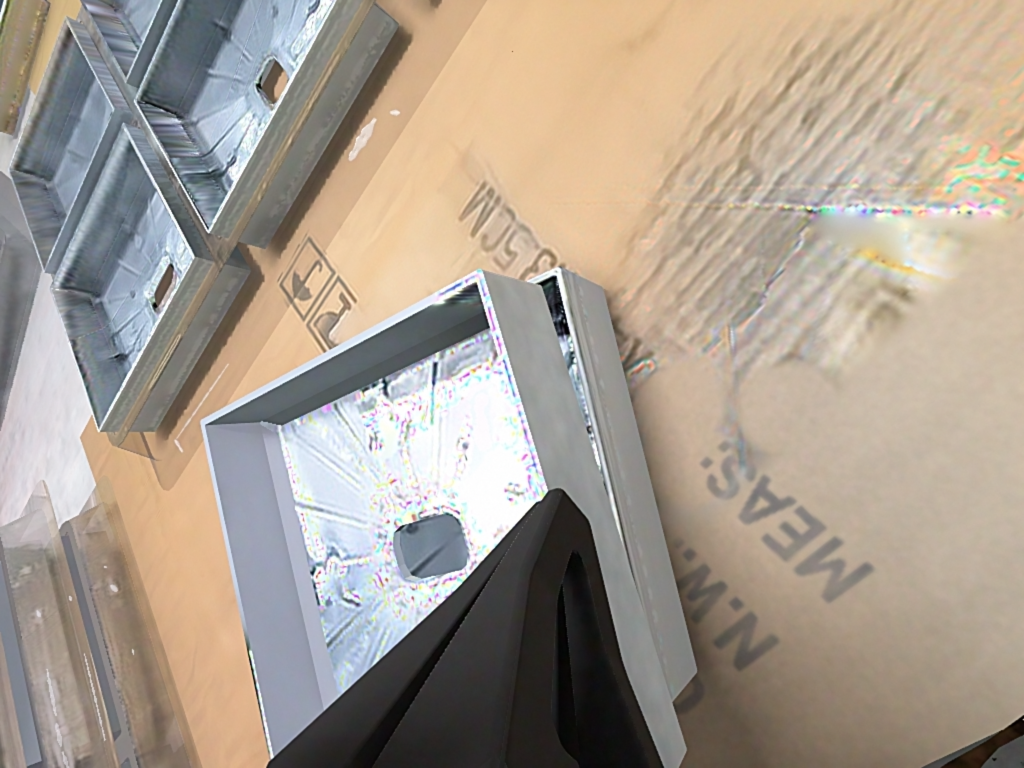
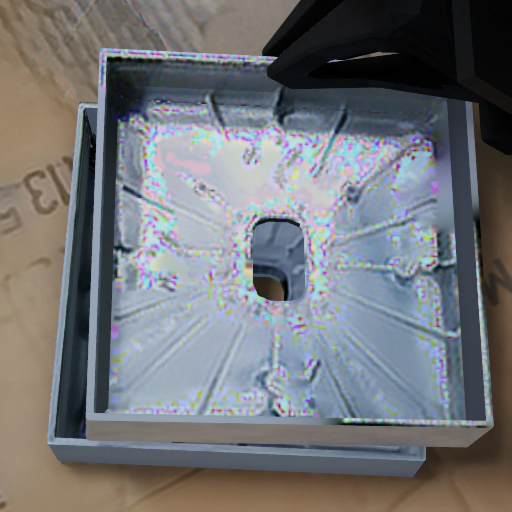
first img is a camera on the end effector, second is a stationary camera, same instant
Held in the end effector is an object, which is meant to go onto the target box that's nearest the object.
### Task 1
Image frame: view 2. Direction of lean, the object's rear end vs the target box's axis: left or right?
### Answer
right
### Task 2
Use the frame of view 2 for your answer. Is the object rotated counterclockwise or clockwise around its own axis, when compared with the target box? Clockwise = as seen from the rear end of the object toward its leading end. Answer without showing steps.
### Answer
counterclockwise
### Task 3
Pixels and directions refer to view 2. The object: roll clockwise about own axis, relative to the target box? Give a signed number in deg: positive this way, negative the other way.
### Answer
-2.6
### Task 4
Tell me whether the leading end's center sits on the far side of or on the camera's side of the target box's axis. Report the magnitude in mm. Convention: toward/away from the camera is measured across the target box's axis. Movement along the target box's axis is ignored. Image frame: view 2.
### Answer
far side, 2.3 mm
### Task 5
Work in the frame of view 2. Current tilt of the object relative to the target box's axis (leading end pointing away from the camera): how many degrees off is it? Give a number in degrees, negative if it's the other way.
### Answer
-0.5
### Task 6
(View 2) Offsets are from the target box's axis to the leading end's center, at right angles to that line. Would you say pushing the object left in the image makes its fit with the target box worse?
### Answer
No
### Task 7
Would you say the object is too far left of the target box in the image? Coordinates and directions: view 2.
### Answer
No
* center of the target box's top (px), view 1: (441, 508)
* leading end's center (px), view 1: (435, 545)
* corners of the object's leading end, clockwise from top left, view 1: (276, 415), (542, 284), (687, 752), (350, 752)
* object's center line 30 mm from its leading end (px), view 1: (368, 571)
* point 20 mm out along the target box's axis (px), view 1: (400, 515)
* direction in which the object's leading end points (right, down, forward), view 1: [0.53, -0.01, 0.85]
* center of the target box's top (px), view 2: (244, 273)
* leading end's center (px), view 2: (278, 262)
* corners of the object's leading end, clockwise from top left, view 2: (99, 89), (448, 104), (469, 447), (86, 441)
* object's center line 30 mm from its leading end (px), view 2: (289, 232)
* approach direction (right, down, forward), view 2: [-0.02, 0.34, 0.94]
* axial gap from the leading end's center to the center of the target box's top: 8.1 mm
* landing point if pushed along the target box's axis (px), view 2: (277, 270)
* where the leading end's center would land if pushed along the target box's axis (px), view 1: (451, 541)
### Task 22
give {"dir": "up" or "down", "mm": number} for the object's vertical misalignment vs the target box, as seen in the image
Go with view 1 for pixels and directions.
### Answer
{"dir": "down", "mm": 11.7}
